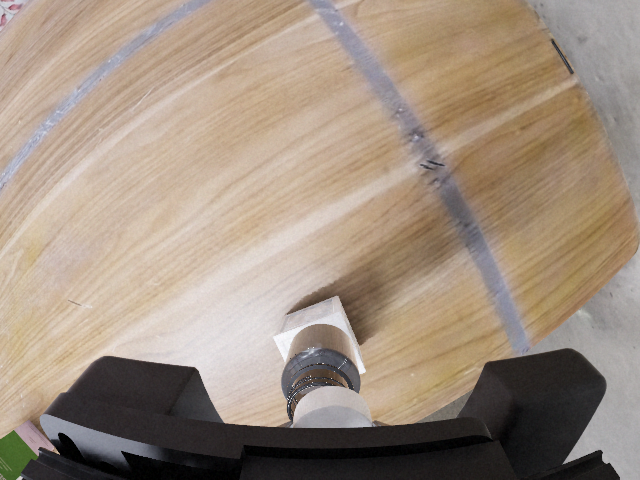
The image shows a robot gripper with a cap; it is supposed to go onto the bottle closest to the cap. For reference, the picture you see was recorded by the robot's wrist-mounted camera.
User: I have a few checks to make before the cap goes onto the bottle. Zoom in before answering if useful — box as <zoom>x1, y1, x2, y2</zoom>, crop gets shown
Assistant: <zoom>250, 320, 410, 480</zoom>
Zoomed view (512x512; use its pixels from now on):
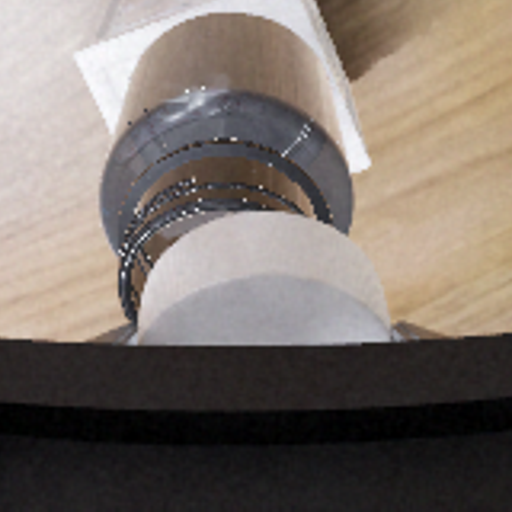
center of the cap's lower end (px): (263, 314)
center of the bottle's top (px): (223, 291)
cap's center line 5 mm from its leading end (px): (263, 331)
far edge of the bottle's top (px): (223, 374)
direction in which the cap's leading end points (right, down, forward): [0.01, -0.04, 1.00]
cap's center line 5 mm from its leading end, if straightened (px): (263, 332)
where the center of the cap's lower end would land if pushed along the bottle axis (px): (262, 299)
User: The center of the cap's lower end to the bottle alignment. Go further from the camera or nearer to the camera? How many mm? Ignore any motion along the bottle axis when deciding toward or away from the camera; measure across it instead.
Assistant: nearer, 1.5 mm
